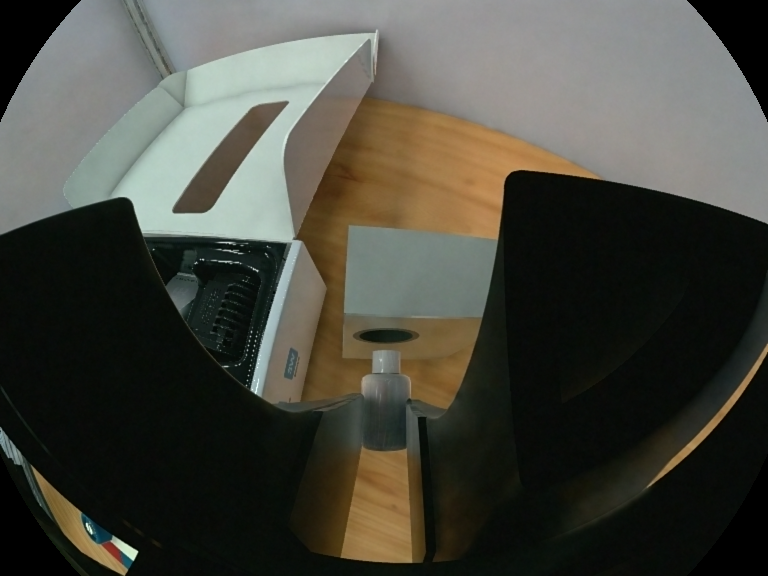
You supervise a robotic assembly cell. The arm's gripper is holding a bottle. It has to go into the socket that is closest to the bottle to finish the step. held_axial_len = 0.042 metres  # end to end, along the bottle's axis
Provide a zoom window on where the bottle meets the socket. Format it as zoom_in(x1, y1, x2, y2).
zoom_in(300, 310, 480, 490)
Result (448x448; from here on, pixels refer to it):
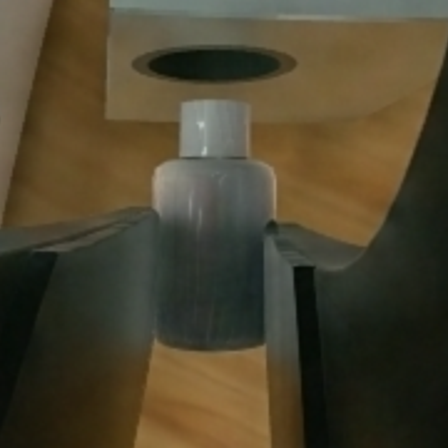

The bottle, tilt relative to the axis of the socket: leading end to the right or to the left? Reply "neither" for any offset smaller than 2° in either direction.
neither

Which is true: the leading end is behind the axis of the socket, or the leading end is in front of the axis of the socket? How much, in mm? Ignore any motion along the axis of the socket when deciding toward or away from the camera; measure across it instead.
behind, 4.0 mm

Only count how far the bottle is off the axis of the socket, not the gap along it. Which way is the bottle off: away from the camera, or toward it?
away

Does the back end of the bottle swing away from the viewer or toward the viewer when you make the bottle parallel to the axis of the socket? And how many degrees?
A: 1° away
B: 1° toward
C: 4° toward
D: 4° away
C

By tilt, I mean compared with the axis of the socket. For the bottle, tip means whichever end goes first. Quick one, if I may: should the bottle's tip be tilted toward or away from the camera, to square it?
Away
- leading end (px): (215, 104)
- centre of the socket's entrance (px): (214, 66)
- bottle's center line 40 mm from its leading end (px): (213, 335)
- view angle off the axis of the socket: 76°
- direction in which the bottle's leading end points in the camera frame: [0.01, -0.94, 0.34]
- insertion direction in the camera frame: [-0.01, -0.92, 0.40]
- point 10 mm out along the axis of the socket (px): (215, 124)
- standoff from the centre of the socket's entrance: 5.7 mm
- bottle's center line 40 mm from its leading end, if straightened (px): (217, 337)
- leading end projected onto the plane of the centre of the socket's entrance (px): (214, 72)
